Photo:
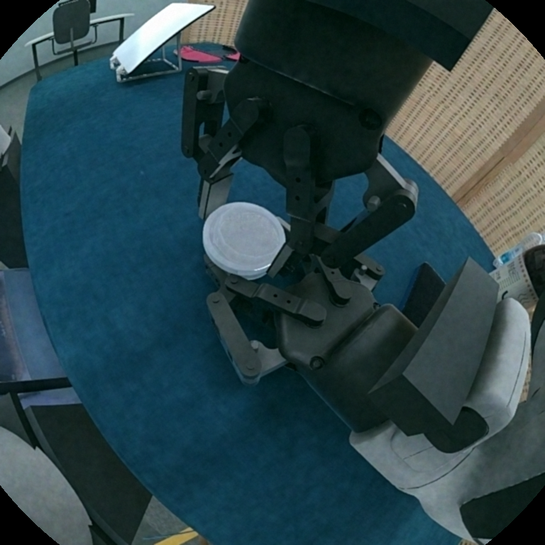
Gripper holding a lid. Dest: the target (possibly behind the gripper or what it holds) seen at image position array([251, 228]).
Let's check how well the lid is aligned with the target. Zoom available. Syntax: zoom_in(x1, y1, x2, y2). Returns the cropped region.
zoom_in(140, 170, 290, 320)
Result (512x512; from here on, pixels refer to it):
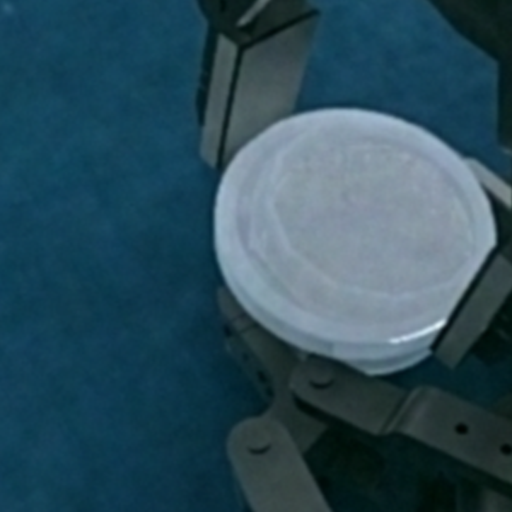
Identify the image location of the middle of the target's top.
(381, 200)
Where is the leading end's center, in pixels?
(353, 233)
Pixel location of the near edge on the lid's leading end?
(315, 352)
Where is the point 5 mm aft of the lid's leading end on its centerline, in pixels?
(357, 220)
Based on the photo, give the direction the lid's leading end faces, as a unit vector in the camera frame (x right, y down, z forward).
[-0.26, 0.42, 0.87]
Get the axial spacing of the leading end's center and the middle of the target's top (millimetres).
4 mm
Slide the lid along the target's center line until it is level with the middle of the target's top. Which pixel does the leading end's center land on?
(350, 243)
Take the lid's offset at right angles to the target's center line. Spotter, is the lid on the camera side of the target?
Yes
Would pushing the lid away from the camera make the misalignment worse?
No
